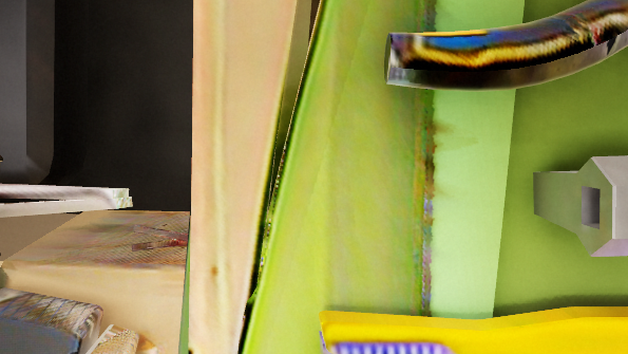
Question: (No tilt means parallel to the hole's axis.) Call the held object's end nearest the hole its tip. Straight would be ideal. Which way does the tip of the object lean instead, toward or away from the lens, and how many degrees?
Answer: Toward the lens, 20°

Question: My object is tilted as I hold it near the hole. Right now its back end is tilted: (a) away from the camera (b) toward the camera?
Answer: a

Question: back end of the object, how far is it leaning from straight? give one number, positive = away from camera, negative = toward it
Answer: +20°

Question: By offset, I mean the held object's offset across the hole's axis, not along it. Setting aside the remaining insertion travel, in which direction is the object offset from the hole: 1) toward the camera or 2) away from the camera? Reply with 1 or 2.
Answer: 1

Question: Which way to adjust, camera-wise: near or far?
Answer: Far.

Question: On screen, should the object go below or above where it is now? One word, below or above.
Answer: below
